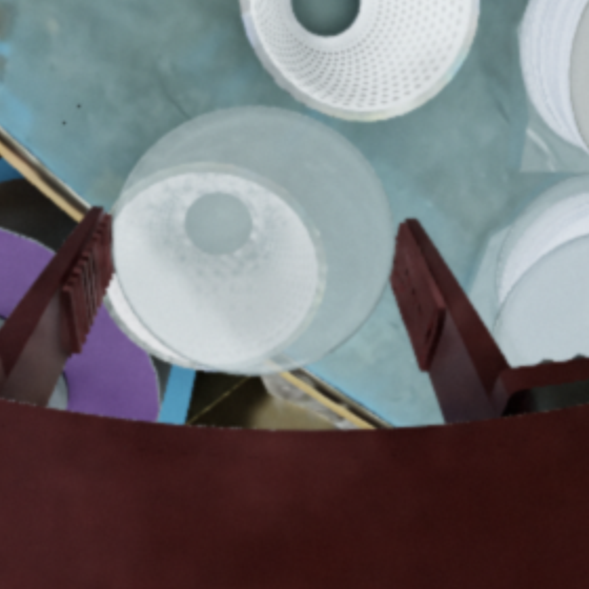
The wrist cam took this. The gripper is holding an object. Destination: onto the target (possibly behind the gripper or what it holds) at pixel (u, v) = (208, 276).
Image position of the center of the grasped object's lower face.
[253, 248]

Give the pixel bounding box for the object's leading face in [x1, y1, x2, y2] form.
[113, 106, 393, 371]

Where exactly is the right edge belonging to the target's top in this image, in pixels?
[326, 287]

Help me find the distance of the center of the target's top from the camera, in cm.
18.0 cm

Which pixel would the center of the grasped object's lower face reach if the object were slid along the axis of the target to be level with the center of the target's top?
[253, 235]

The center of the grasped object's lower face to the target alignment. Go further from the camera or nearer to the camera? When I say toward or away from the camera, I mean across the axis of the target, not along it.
Further

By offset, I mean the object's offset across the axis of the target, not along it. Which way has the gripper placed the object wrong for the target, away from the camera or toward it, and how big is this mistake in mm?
Toward the camera, 16.3 mm.

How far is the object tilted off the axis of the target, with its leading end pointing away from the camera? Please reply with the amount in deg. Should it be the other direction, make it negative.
6

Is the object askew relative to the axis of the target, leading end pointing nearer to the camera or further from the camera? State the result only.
Further

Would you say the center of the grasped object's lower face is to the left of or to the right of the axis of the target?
Right
